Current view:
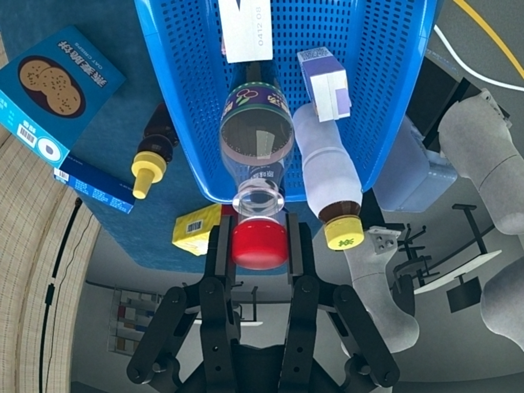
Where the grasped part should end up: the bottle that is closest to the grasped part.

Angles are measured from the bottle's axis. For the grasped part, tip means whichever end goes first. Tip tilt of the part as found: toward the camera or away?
As found, the tip is tilted 2° away from the camera.
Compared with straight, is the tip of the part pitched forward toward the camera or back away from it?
The tip is pitched back away from the camera.
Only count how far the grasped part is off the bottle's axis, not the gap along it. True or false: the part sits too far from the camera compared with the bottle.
False
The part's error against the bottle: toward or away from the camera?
Toward
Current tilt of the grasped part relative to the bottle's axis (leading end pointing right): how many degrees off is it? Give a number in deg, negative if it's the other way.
1
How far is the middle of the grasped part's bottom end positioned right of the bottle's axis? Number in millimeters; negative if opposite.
0.3
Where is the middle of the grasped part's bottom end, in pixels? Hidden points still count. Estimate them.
(259, 233)
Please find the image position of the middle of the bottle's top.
(258, 227)
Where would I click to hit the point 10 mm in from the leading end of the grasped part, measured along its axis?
(259, 249)
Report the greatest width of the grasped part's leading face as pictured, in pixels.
53
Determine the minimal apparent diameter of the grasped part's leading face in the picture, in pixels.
26
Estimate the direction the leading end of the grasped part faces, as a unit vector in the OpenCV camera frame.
[-0.01, -0.79, 0.62]
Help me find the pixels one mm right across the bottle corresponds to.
1.7
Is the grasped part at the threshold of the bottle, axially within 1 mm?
No
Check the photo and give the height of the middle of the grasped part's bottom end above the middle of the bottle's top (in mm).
6.1
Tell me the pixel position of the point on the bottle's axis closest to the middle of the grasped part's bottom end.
(259, 236)
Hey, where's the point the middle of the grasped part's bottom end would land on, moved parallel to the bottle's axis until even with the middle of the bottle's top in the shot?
(259, 224)
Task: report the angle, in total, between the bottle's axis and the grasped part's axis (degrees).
2
